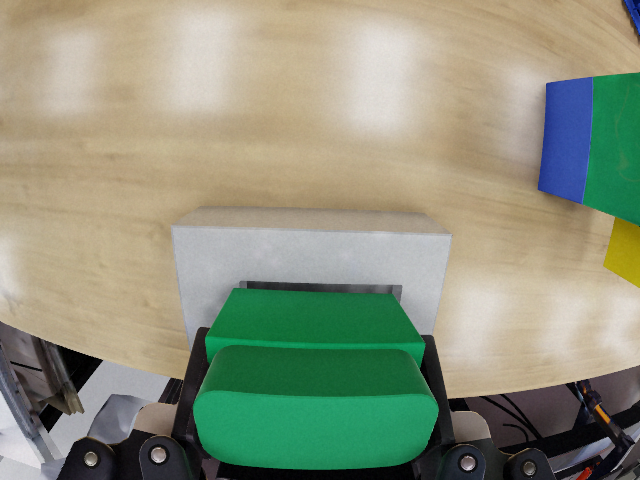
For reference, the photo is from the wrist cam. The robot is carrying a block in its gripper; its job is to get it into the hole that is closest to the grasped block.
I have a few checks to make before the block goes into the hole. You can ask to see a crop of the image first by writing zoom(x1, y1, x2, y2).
zoom(180, 190, 470, 480)
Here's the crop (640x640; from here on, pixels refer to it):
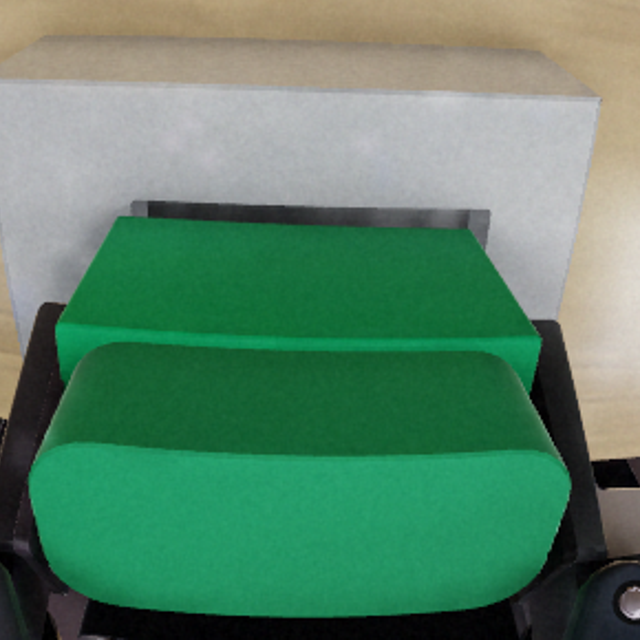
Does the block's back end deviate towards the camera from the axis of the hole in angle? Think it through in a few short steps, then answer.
Leading end at x=291, y=303
50 mm back along its center line: x=299, y=498
If it were straight, that would be at x=290, y=522
The difference has a component of 21.9 px towards the camera
At about 4.99 px/mm, that's 21.9 / 4.99 = 4.4 mm
Its back end leans asin(4.4 / 50) = 5° that way, so its leading end points away from the camera
Answer: yes
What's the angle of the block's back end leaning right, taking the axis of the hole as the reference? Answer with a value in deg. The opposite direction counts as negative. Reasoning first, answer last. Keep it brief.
Leading end at x=291, y=303
50 mm back along its center line: x=299, y=498
If it were straight, that would be at x=290, y=522
The difference has a component of 9.5 px right
At about 8.32 px/mm, that's 9.5 / 8.32 = 1.1 mm
Its back end leans asin(1.1 / 50) = 1° that way, so its leading end points left
Answer: 1
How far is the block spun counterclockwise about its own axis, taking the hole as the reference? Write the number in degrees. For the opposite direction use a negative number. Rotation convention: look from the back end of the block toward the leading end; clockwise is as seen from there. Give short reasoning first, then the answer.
Across its leading end, its midline runs from x=119, y=293 to x=461, y=305
Matched to the hole, that would run from x=119, y=296 to x=461, y=302
So it's rolled about 1° clockwise
Answer: -1
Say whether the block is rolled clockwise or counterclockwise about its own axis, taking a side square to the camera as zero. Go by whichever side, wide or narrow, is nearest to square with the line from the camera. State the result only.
clockwise
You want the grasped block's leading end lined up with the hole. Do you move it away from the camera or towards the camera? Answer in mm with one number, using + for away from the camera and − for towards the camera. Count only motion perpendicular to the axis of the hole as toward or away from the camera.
0.8
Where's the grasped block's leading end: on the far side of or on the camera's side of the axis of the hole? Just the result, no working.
camera's side
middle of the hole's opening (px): x=309, y=287
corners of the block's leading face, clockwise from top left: x=115, y=214, x=472, y=228, x=450, y=373, x=124, y=364
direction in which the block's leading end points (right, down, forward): [-0.04, -0.23, 0.97]
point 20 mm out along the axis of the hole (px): x=311, y=351
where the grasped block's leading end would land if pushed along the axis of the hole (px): x=291, y=284
